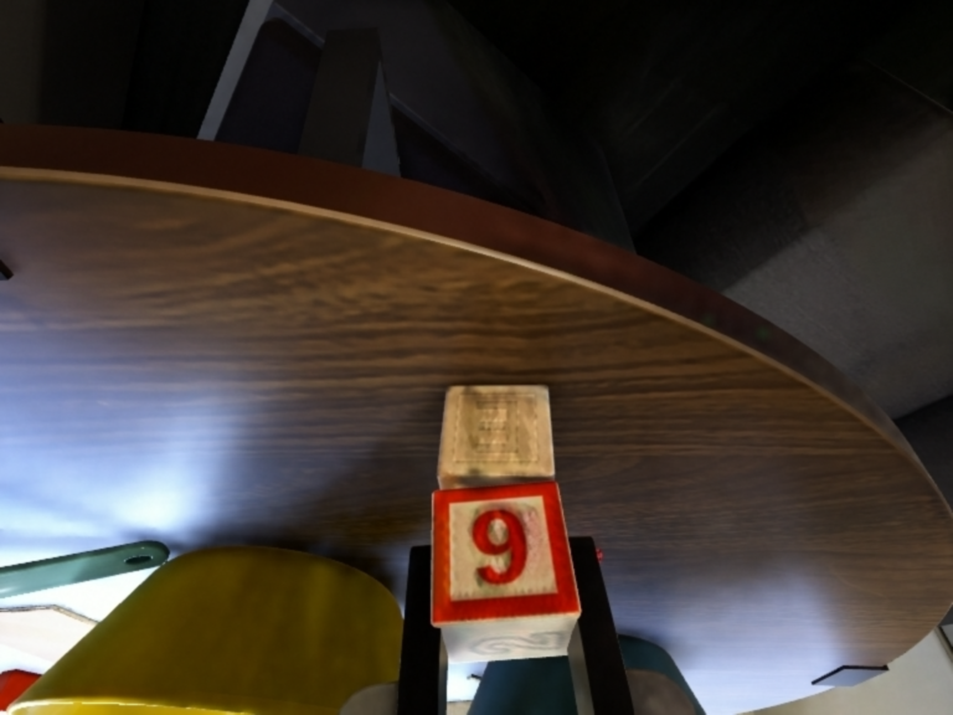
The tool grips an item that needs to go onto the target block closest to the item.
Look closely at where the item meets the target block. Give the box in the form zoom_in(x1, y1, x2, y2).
zoom_in(330, 380, 630, 680)
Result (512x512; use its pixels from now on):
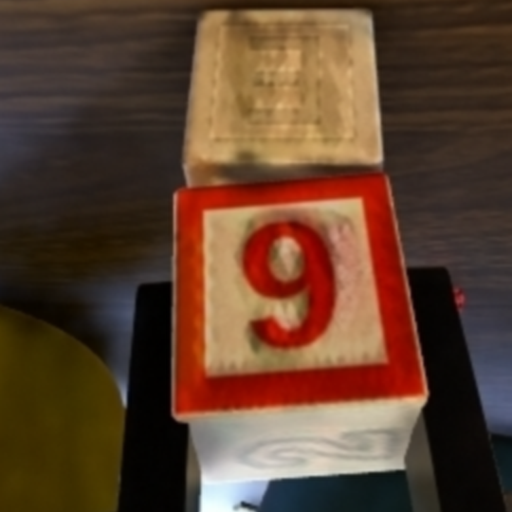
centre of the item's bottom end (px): x=283, y=228
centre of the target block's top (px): x=284, y=212
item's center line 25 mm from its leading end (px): x=297, y=408
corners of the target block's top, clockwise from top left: x=178, y=163, x=385, y=163, x=377, y=255, x=200, y=253
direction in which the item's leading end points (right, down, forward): [-0.05, -0.72, 0.70]
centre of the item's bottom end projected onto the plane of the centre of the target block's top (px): x=284, y=213
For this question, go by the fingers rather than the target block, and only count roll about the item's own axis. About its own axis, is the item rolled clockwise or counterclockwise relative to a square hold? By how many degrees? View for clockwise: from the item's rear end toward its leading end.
counterclockwise, 2 degrees
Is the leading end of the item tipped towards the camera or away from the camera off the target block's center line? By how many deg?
away, 1 degree
